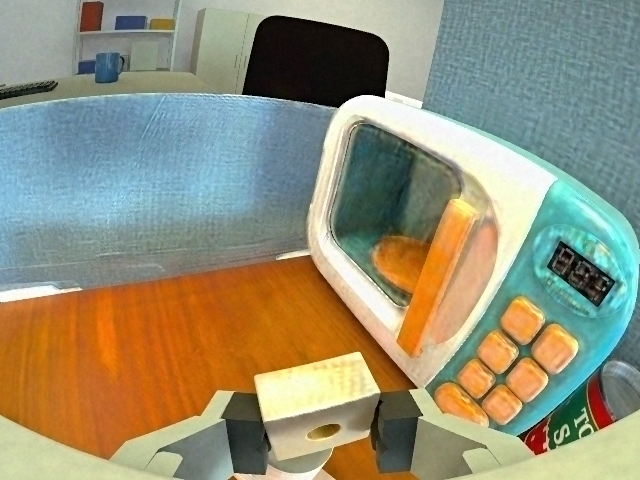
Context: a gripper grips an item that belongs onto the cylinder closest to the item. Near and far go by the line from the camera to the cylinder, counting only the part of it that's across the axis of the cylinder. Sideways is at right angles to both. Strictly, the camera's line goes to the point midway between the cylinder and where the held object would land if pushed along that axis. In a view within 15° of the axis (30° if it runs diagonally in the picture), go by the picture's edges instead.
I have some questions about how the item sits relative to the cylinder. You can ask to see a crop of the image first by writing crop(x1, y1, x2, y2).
crop(200, 250, 430, 480)
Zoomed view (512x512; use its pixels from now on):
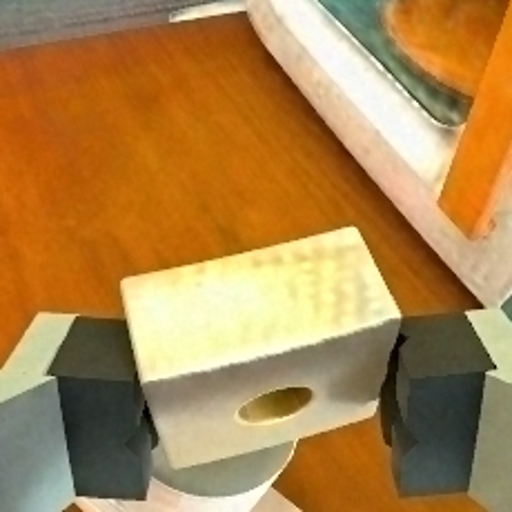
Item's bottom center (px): (260, 403)
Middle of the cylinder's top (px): (209, 414)
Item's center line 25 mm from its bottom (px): (258, 317)
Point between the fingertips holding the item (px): (270, 361)
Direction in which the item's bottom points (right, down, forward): [0.00, 0.85, 0.53]
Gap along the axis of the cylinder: 12.5 mm
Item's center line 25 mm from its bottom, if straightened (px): (304, 321)
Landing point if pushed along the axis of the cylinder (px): (244, 432)
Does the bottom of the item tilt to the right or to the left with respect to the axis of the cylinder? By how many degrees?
Right, 12°
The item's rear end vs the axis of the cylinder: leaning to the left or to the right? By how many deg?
Left, 12°
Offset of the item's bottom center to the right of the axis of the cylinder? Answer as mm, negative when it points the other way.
+6.2
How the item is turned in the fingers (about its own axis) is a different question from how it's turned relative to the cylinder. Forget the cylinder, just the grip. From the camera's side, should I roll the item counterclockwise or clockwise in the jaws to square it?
clockwise
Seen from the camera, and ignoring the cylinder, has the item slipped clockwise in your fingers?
No
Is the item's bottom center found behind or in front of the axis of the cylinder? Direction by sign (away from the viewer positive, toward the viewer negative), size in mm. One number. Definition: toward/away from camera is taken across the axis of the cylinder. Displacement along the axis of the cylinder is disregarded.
-0.4
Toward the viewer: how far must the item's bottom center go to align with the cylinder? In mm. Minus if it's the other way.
-0.4
